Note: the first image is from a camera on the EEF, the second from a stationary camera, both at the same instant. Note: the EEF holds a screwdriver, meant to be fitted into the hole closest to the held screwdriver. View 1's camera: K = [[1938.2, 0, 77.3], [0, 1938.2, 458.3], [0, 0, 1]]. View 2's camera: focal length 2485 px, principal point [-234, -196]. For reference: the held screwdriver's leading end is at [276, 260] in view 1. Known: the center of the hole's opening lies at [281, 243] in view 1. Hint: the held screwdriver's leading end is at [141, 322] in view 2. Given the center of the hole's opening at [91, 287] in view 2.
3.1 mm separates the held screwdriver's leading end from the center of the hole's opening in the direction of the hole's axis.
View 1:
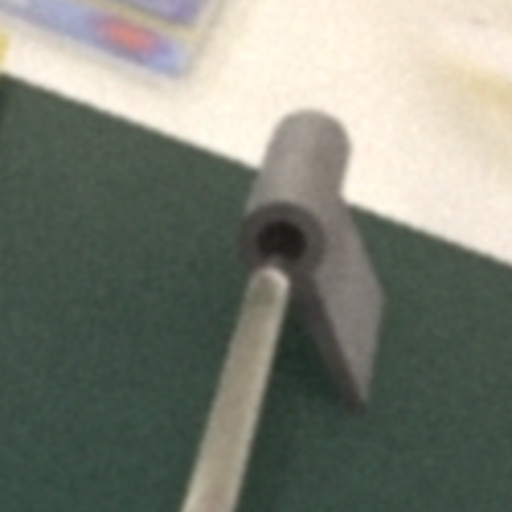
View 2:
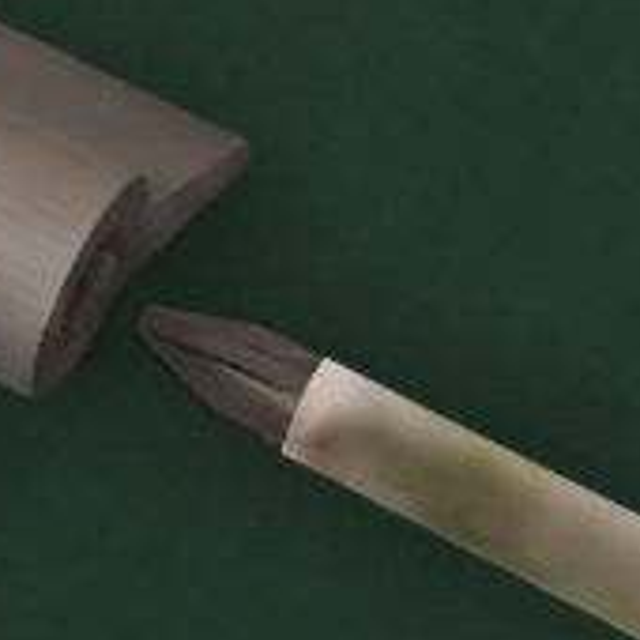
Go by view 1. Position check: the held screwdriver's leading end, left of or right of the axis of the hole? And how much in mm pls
0.0 mm

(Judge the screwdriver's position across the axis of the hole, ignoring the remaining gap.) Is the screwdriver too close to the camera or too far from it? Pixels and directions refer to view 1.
Too far

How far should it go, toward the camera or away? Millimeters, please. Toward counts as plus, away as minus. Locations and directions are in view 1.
+1.6 mm

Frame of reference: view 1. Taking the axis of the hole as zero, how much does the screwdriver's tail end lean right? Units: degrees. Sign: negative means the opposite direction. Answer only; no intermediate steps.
1.3

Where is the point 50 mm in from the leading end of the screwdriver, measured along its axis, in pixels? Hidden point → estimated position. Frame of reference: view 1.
[239, 413]

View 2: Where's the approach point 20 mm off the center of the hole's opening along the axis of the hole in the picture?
[422, 458]

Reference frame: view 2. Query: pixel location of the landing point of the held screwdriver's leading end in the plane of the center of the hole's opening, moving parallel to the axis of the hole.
[92, 297]

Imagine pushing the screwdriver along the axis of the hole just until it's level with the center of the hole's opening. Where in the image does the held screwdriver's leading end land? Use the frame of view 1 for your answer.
[278, 252]
